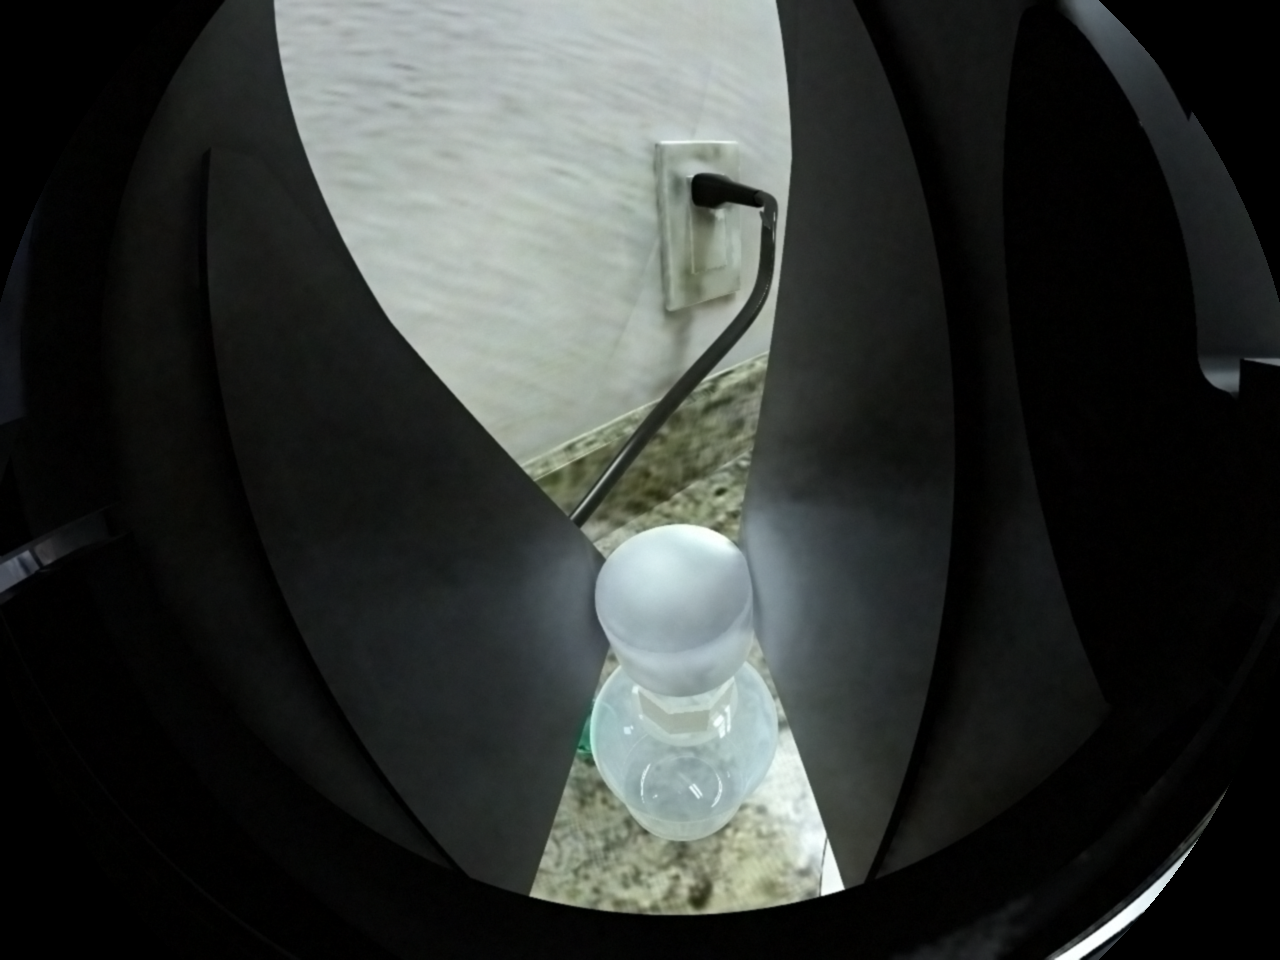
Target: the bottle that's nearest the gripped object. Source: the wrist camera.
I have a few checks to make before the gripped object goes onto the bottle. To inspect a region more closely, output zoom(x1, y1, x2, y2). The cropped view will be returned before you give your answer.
zoom(550, 500, 800, 750)
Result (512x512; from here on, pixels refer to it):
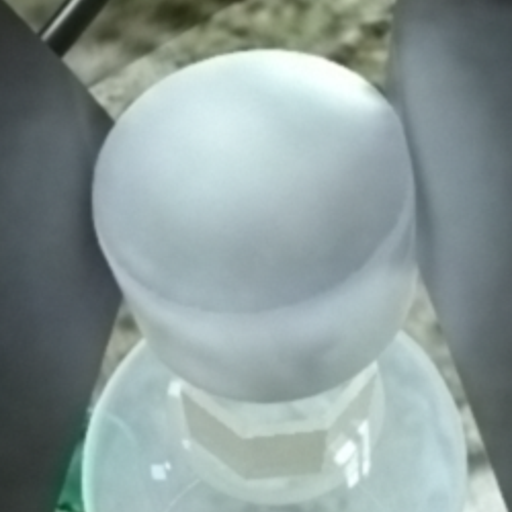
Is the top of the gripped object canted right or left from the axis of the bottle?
left
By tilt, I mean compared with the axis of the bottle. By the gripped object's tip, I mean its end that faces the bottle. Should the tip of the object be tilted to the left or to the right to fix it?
The tip should be tilted to the left.
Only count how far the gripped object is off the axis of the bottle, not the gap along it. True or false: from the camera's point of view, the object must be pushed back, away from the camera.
False
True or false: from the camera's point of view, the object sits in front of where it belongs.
False
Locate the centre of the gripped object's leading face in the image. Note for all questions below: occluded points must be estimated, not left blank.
(272, 272)
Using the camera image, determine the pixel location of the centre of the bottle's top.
(275, 344)
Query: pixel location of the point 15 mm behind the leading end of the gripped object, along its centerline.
(253, 191)
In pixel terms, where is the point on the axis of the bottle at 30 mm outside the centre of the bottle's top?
(273, 196)
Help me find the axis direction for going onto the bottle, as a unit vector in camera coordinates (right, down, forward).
[0.08, 0.75, 0.65]
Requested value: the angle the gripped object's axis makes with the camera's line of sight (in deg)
30°
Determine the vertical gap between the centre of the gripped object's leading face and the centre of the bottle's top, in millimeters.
14 mm
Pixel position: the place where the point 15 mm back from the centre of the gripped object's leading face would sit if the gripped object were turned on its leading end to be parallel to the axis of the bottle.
(271, 188)
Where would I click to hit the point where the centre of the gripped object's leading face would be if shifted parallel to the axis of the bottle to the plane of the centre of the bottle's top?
(273, 332)
